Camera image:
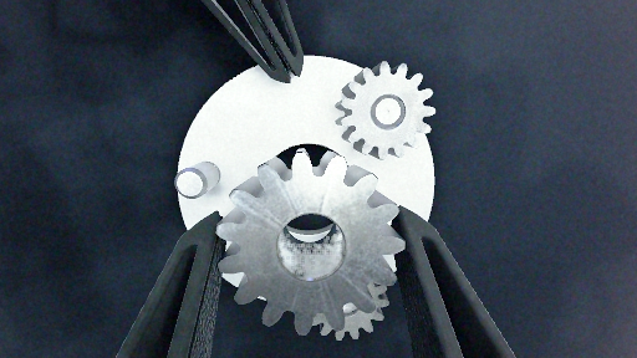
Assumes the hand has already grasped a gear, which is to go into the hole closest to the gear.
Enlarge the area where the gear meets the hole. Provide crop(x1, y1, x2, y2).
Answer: crop(210, 50, 450, 290)
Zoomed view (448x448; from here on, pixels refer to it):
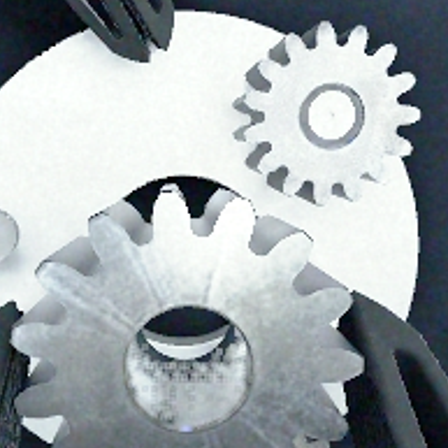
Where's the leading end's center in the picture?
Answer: (184, 314)
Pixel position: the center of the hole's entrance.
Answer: (183, 263)
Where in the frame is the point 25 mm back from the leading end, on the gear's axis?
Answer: (188, 365)
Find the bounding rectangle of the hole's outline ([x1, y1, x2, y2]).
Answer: [95, 175, 270, 345]
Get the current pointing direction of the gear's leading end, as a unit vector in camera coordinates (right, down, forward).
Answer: [-0.04, -0.12, 0.99]
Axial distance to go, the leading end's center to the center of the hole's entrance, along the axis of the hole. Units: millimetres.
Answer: Unclear when looking along the axis: probably 57 to 74 mm. A look from the side would help.
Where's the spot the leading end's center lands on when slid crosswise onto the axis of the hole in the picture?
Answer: (190, 357)
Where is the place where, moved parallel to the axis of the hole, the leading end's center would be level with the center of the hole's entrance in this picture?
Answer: (180, 237)
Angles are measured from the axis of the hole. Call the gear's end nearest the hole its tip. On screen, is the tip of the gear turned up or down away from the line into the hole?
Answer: down
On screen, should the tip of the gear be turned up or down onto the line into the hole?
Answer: up
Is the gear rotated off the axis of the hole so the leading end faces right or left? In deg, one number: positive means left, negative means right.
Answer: 0
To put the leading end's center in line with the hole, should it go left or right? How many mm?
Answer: Right, 1 mm
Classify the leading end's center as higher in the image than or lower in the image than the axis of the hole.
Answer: Higher
